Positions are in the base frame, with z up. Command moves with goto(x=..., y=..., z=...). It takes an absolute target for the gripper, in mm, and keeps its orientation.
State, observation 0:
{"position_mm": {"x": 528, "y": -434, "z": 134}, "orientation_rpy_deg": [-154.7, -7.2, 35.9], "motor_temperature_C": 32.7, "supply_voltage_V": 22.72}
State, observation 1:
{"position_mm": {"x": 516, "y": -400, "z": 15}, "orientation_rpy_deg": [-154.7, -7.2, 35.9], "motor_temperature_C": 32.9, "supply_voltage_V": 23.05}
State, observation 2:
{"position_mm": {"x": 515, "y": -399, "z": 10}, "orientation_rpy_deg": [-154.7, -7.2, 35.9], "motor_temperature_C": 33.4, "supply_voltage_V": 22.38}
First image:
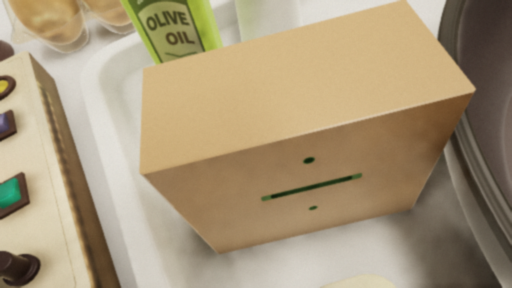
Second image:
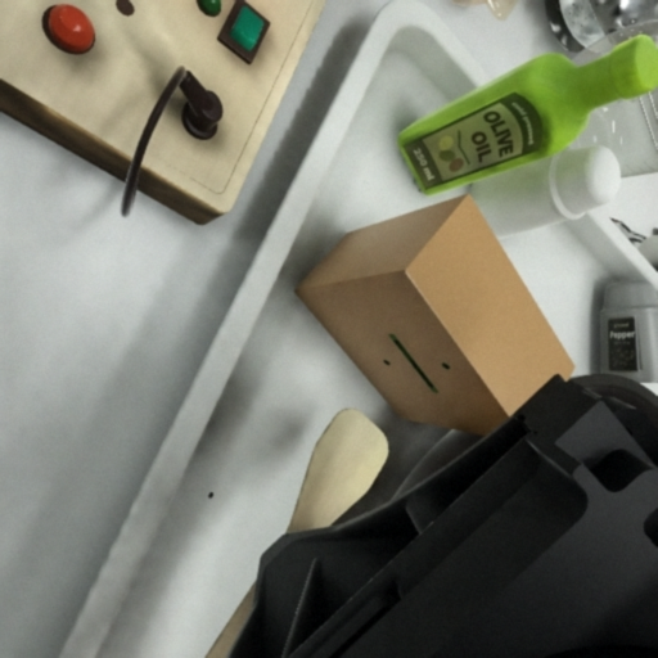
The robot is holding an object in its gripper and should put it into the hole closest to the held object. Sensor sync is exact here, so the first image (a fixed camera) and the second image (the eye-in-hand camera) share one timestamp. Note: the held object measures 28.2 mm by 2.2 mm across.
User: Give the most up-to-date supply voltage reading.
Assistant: 22.38 V
